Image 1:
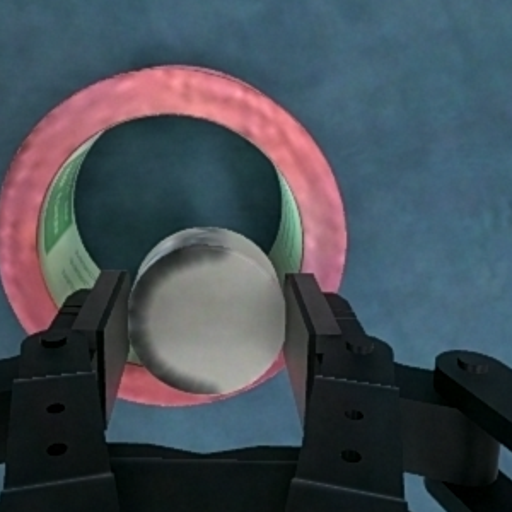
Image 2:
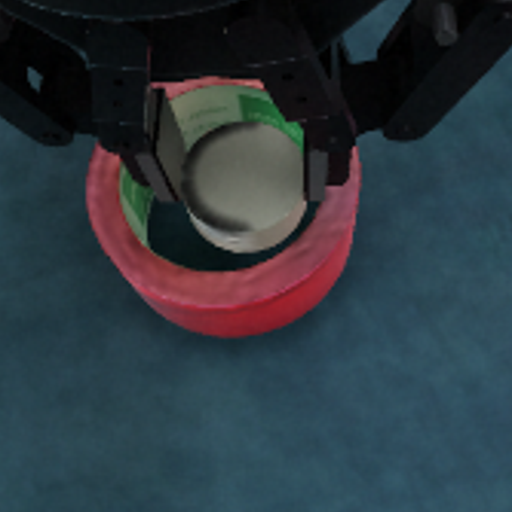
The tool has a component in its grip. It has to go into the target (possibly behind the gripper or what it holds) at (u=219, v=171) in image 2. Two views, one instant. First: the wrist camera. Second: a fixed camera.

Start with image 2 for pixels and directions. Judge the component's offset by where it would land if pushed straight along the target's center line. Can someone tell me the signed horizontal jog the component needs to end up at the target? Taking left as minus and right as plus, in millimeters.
-7.0 mm
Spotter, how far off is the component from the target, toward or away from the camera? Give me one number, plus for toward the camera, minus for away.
+14.9 mm
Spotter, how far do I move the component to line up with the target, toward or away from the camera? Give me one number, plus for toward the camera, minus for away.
-14.9 mm
